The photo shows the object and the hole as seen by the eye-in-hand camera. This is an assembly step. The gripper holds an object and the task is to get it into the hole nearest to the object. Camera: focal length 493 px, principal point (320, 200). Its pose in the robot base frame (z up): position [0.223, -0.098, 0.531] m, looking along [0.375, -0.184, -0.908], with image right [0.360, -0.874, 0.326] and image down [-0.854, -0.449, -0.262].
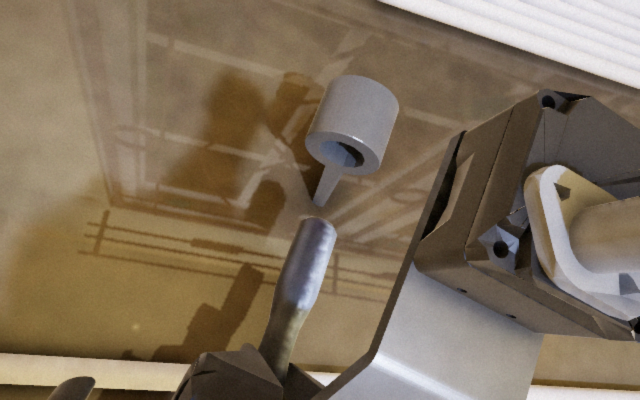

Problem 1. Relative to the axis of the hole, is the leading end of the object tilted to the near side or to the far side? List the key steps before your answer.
If it were straight, the object would be seen about 71° from end-on
It's seen about 59° from end-on
Its back end leans 71 - 59 = 12° to the near side, so its leading end points to the far side
Final answer: Far side
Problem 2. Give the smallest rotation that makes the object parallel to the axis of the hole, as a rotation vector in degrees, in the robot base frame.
[0, -12, 1]
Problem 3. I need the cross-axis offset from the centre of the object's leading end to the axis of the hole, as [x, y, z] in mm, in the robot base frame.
[-0.1, 2.3, 2.6]
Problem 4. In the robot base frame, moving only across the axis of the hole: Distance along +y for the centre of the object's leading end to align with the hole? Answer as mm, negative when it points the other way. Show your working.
Move right ≈ -1.6 mm, along [0.03, -0.97, 0.22]
Move to the far side ≈ -3.0 mm, along [0.01, -0.22, -0.97]
y: -1.6 × -0.97 + -3.0 × -0.22 = 2.2 mm
Final answer: 2.2
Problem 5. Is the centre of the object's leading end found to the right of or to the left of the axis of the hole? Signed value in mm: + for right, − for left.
1.6
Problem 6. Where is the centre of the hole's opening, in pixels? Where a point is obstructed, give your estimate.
(341, 154)
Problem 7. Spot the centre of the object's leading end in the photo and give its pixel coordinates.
(319, 225)
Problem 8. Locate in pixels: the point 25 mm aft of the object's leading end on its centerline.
(301, 277)
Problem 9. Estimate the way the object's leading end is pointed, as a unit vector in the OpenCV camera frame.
[0.28, -0.79, 0.55]
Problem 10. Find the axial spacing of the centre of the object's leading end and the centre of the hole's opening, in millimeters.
33.4
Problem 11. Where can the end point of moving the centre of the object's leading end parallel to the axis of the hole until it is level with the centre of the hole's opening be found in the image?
(344, 158)
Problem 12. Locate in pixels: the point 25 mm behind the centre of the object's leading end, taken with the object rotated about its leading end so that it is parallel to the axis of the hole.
(298, 280)
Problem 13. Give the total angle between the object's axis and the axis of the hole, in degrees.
12
